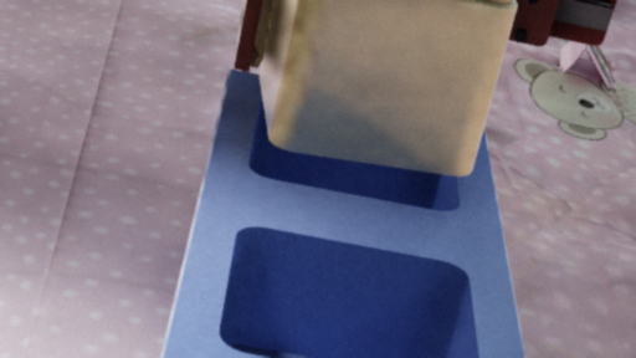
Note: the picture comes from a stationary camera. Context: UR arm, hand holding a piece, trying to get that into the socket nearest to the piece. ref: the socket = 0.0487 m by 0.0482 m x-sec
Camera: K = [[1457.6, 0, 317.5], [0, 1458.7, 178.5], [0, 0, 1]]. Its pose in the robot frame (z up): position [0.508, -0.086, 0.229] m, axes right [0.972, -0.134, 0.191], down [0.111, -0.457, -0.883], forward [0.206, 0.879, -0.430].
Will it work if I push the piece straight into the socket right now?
Not yet. Roll the piece 7° clockwise, as seen from its top. Then guide it straight in.

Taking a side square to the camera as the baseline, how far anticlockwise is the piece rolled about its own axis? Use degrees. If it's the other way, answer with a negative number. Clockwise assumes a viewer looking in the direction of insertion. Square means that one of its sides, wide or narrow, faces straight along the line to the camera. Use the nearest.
12

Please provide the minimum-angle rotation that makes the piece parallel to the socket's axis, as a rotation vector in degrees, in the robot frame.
[1, -1, 0]

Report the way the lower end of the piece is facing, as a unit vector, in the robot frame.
[-0.01, -0.02, -1.00]

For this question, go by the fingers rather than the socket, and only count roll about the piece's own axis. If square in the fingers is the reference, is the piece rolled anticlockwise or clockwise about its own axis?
anticlockwise
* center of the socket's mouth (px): (355,149)
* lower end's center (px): (361,123)
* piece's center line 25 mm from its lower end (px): (384,23)
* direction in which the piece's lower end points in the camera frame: [-0.20, 0.89, 0.41]
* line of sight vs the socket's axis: 66°
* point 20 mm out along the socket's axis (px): (373,72)

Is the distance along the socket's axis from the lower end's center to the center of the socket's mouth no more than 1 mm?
no
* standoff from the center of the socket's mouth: 7 mm
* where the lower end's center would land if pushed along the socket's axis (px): (355,149)
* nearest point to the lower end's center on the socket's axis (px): (361,123)
